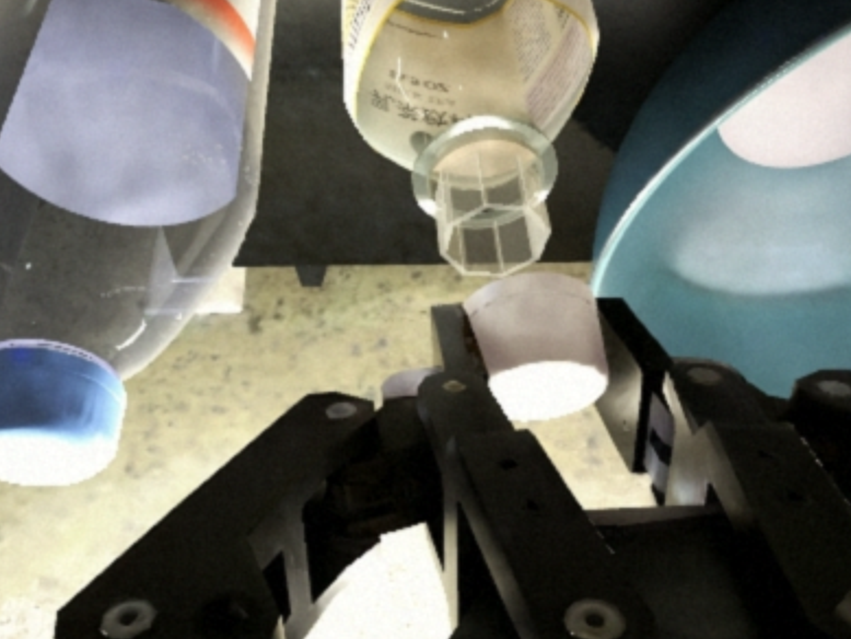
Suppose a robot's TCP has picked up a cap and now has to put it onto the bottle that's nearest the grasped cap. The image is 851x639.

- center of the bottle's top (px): [494, 242]
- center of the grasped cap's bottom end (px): [526, 311]
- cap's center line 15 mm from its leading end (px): [535, 372]
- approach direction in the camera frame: [-0.03, -0.82, 0.57]
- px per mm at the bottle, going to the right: 4.7
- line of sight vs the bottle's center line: 48.7°
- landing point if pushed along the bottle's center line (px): [519, 271]
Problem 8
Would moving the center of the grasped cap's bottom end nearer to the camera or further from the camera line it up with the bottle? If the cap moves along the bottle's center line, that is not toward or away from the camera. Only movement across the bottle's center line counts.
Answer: nearer
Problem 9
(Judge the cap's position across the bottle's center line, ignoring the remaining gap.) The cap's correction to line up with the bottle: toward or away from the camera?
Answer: Toward
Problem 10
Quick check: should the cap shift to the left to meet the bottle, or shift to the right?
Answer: It should shift to the left.
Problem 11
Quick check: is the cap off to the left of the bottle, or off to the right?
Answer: It's off to the right.
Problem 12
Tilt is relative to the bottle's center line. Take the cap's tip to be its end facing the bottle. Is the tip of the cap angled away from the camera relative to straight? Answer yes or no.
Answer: no
